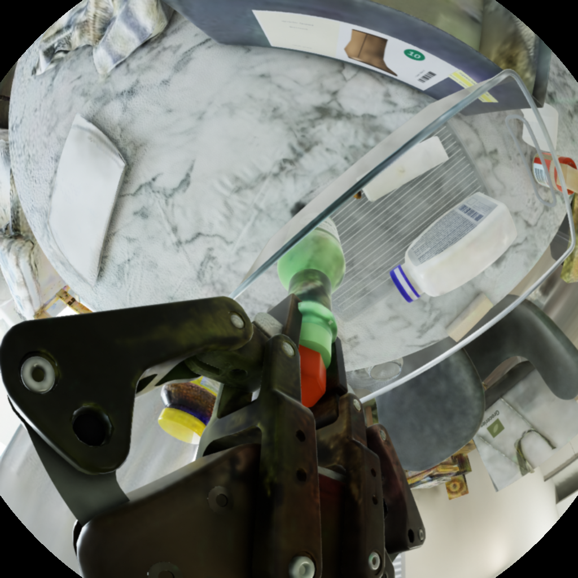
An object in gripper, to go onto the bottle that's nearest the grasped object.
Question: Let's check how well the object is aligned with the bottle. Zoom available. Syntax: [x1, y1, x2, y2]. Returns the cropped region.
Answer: [230, 290, 360, 420]
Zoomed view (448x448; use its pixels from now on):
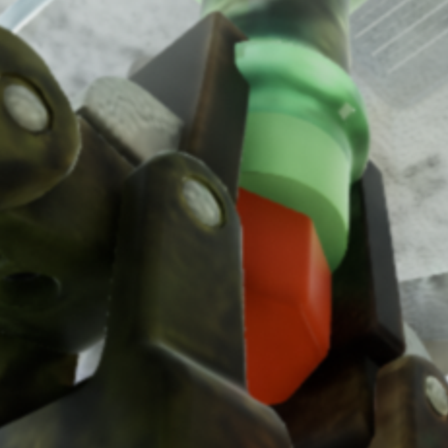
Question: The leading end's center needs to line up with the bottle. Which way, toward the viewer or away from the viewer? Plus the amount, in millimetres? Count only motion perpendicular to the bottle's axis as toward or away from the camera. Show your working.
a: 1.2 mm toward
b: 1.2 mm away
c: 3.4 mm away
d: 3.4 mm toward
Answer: Leading end at (228, 267), bottle at (255, 241)
Gap along the axis ≈ 1.5 mm
Pushed straight on, it lands at (229, 258)
Its miss has a component of 19.2 px away from the viewer
Scale that way ≈ 5.68 px/mm
Offset = 19.2 / 5.68 = 3.4 mm
Final answer: d
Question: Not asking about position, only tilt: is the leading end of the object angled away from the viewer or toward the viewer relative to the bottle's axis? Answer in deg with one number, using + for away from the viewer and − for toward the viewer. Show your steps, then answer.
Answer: If it were straight, the object would be seen about 48° from end-on
It's seen about 44° from end-on
Its back end leans 48 - 44 = 4° toward the viewer, so its leading end points away from the viewer
Final answer: 4
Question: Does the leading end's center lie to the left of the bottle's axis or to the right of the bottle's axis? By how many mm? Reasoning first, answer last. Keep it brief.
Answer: Leading end at (228, 267), bottle at (255, 241)
Gap along the axis ≈ 1.5 mm
Pushed straight on, it lands at (229, 258)
Its miss has a component of 23.6 px to the left
Scale that way ≈ 8.43 px/mm
Offset = 23.6 / 8.43 = 2.8 mm
Final answer: Left, 2.8 mm
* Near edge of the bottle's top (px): (263, 172)
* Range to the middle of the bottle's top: 10.0 cm
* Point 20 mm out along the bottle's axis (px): (242, 381)
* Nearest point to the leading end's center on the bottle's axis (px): (254, 250)
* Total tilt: 4 degrees
